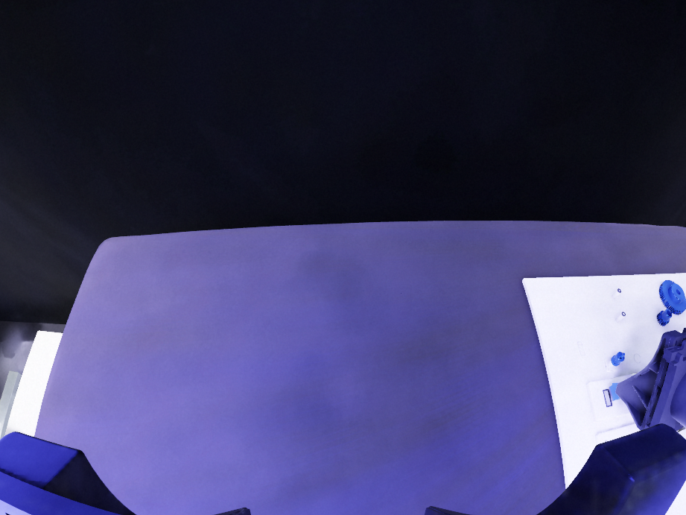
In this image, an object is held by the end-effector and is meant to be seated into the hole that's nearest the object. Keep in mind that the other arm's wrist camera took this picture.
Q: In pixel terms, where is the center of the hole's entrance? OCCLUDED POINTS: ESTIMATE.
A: (607, 397)
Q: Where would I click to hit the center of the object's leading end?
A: (612, 393)
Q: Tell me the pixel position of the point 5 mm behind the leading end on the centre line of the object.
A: (614, 392)
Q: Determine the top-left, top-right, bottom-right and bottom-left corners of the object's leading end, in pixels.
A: (608, 387), (612, 386), (616, 400), (612, 401)
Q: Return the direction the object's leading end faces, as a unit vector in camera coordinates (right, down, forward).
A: [0.08, 0.59, 0.80]
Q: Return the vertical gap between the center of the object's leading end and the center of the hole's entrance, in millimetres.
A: 13.0 mm
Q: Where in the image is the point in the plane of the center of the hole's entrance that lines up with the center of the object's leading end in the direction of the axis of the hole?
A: (606, 397)
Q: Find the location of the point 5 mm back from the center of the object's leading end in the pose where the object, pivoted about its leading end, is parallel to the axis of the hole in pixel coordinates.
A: (614, 392)
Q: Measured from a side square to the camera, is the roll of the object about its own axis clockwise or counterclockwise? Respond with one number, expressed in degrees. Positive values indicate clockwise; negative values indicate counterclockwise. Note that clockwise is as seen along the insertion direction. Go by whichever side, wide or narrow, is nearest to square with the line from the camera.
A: 11
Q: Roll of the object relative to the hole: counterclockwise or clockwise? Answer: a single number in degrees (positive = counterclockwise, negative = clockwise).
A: 3
